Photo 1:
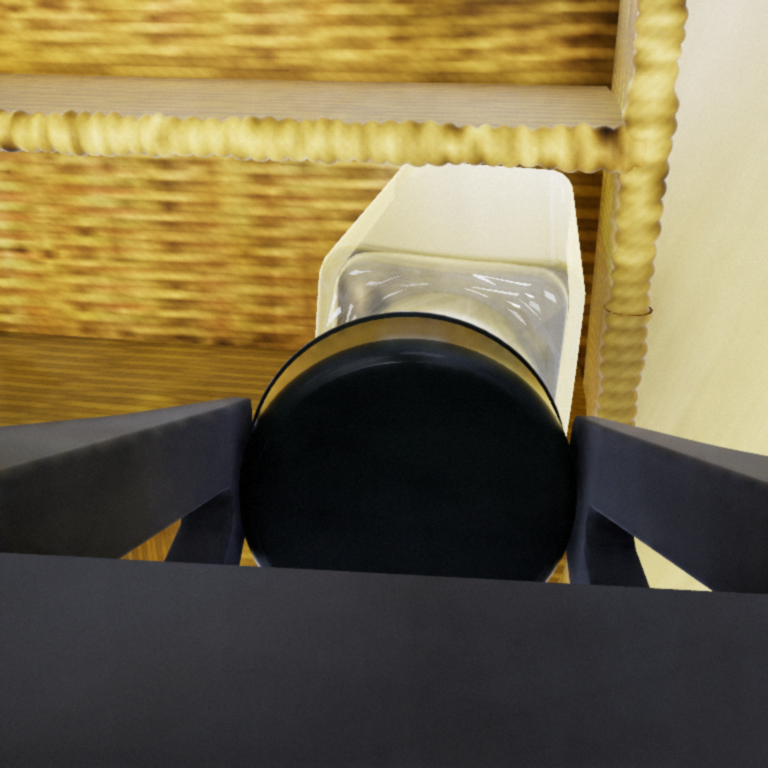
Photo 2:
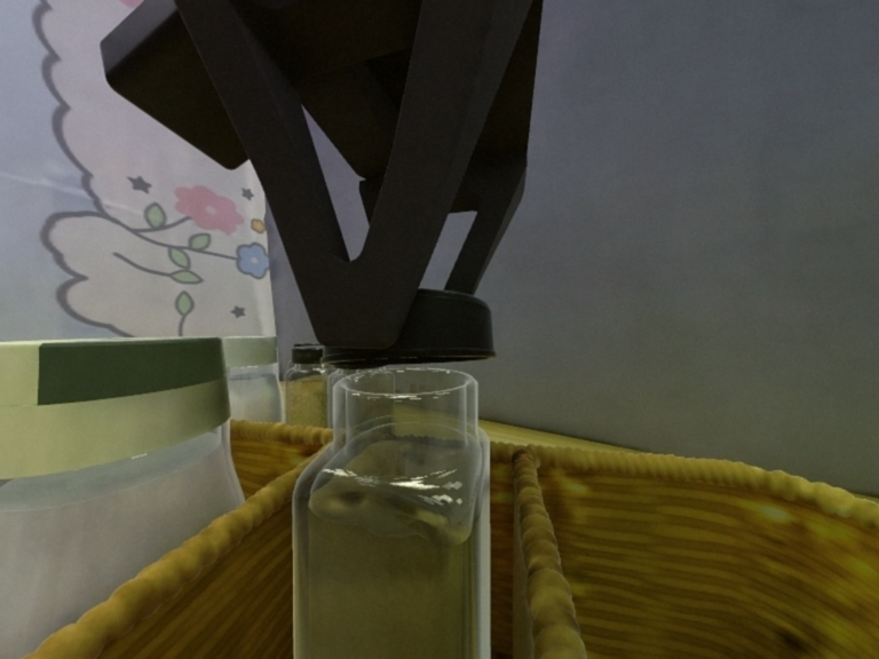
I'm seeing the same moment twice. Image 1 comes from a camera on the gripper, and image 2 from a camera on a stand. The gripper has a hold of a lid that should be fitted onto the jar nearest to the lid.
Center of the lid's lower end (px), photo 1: (406, 463)
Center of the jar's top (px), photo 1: (425, 437)
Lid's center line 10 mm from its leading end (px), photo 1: (407, 496)
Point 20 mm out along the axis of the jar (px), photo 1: (405, 510)
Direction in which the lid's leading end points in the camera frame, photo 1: [0.01, -0.33, 0.94]
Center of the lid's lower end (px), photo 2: (411, 361)
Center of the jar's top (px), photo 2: (407, 378)
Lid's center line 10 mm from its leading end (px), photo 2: (410, 324)
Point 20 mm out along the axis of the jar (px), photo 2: (407, 304)
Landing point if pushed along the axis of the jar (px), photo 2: (411, 379)
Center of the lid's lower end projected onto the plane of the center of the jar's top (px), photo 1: (411, 447)

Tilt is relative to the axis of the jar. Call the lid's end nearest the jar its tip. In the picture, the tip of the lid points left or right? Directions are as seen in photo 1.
left

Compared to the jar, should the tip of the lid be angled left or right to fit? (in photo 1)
Right.

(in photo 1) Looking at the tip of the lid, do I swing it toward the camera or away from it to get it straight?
Toward

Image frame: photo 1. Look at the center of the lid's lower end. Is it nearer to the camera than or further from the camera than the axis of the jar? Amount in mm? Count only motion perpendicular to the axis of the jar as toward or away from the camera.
Further, 2.3 mm

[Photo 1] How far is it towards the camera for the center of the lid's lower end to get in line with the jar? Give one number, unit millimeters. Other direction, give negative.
+2.3

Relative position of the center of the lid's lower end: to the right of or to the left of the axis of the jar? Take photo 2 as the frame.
Right
